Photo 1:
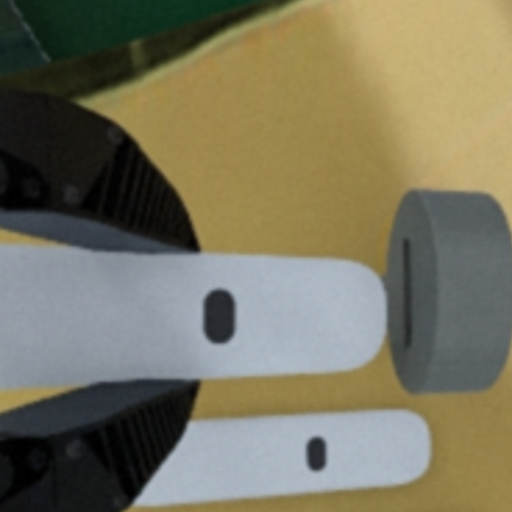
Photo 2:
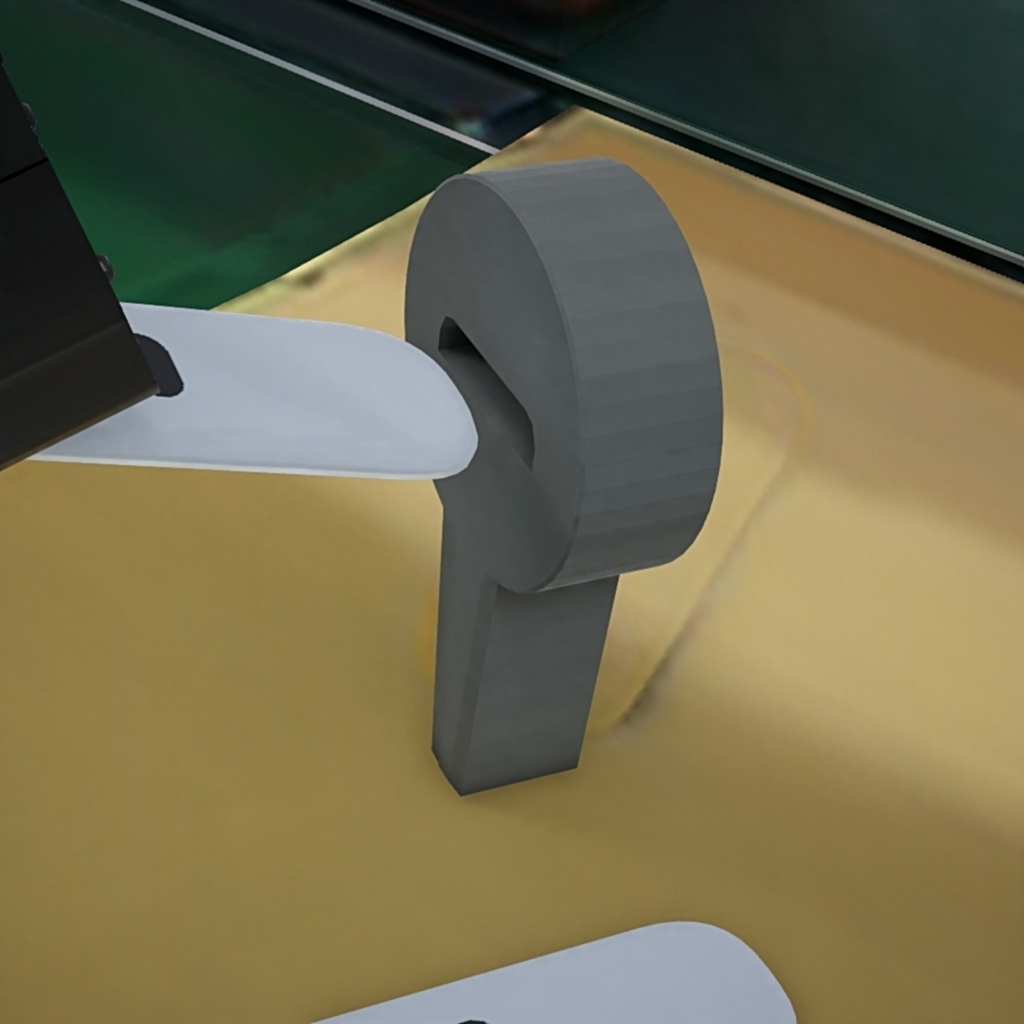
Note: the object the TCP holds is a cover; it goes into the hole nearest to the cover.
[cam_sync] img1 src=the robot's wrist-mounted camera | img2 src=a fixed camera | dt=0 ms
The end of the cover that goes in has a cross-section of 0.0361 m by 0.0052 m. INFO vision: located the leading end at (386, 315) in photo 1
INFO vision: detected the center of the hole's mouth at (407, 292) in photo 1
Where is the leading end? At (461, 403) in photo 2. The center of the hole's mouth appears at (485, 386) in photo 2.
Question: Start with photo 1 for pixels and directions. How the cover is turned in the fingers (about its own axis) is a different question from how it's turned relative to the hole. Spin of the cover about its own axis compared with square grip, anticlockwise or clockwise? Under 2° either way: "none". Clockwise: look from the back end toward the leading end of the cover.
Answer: none
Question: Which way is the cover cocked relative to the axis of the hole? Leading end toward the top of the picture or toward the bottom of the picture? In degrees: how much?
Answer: Down, 0.3°
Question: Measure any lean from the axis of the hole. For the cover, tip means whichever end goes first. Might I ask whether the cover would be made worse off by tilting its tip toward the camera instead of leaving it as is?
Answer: No
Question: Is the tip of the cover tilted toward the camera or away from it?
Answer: away
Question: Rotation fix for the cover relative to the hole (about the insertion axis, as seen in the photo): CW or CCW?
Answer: CCW
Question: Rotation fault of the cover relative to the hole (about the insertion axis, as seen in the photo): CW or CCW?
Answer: CW
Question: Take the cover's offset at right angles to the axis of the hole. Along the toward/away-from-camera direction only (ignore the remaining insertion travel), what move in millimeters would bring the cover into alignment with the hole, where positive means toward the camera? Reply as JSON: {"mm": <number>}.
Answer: {"mm": -3.9}
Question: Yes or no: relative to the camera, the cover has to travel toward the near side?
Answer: No
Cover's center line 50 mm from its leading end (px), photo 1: (246, 316)
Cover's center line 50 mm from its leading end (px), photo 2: (195, 383)
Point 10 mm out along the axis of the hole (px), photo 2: (433, 394)
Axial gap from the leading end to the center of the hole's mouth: 8.8 mm
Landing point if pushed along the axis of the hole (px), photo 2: (507, 395)
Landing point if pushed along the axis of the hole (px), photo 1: (410, 315)
